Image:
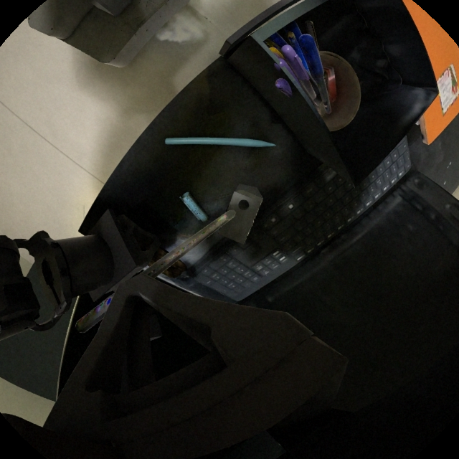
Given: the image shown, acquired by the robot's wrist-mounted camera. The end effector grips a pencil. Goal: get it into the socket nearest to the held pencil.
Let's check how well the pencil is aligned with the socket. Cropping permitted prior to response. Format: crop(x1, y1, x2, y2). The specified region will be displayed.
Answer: crop(210, 160, 310, 260)
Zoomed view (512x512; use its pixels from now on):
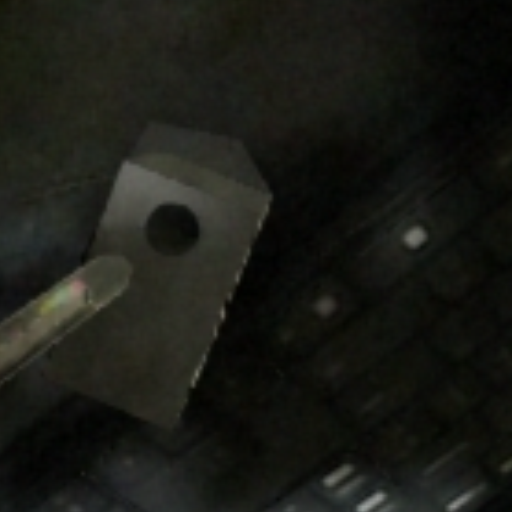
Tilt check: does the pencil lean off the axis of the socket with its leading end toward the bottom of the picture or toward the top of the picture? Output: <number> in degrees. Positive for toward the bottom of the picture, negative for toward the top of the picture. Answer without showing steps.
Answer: -15
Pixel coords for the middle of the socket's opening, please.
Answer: (172, 229)
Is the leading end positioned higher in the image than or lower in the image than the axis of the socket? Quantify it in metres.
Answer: 0.0027 m lower
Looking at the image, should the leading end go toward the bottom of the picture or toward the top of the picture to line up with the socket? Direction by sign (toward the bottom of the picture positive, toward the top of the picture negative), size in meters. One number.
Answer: -0.0027
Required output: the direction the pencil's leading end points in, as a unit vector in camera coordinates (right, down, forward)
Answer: [0.52, -0.43, 0.74]
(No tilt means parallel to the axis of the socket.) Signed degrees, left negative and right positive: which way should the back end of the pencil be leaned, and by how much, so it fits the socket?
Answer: +20°
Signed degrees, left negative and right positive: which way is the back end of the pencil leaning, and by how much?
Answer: -20°
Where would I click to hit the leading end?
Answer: (118, 268)
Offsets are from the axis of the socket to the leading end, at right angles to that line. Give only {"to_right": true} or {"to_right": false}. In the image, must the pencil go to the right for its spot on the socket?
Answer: {"to_right": true}
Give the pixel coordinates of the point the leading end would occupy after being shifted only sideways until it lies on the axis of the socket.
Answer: (142, 252)
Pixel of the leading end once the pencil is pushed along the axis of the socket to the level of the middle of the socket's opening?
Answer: (152, 243)
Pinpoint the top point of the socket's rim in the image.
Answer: (172, 202)
